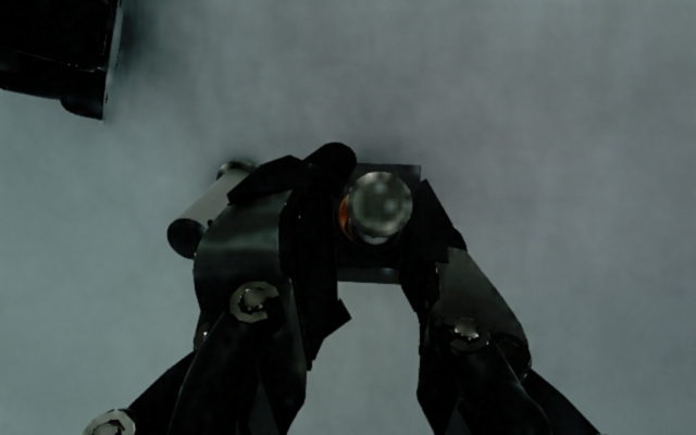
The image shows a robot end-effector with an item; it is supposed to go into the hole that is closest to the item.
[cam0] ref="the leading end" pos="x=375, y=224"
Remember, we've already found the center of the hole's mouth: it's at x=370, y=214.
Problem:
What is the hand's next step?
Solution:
Swing the item's back end 11 deg to the far side, pivoting on its leading end. Shift the item 1.9 mm left and 4.8 mm to the far side. Then push it straight in.
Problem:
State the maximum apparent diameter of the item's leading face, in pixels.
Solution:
54 px
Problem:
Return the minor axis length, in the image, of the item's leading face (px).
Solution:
54 px
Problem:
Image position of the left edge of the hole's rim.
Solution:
x=340, y=213
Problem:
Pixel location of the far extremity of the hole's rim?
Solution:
x=371, y=186
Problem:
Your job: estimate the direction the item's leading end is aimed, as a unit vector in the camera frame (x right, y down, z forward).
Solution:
[0.05, 0.09, 1.00]
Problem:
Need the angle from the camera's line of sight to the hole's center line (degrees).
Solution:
17 deg
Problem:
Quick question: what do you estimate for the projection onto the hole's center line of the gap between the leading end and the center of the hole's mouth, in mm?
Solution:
3.8 mm
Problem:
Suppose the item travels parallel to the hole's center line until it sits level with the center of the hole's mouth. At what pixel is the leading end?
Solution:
x=375, y=227
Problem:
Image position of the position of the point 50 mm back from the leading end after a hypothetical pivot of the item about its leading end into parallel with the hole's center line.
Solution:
x=378, y=170
